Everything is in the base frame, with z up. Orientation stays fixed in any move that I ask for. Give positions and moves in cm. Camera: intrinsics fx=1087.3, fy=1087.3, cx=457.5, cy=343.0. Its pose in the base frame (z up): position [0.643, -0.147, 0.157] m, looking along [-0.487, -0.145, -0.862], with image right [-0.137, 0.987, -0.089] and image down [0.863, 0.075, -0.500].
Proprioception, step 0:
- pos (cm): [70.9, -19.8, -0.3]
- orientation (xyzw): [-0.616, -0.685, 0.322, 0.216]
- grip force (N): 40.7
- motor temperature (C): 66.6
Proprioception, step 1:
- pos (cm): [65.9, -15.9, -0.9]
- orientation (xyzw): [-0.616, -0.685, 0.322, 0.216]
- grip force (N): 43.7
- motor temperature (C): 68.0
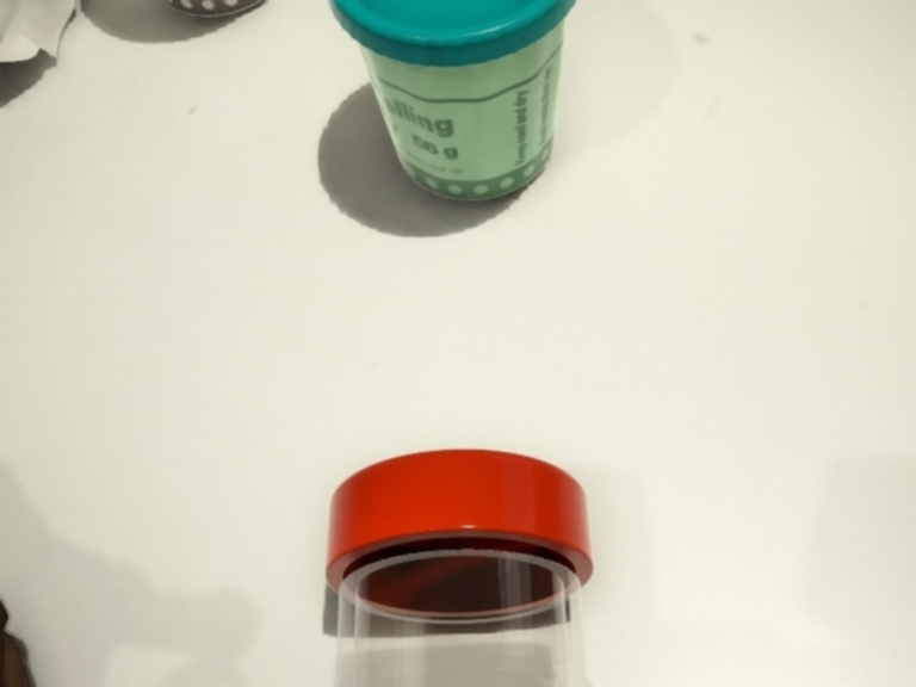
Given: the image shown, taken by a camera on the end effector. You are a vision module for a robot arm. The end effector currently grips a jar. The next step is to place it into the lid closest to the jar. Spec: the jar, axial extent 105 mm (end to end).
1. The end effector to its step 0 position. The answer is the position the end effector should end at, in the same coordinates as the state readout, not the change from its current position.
[70.9, -19.8, -0.3]

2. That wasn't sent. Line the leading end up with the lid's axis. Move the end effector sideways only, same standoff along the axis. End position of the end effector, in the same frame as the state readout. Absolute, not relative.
[65.9, -16.0, -1.5]
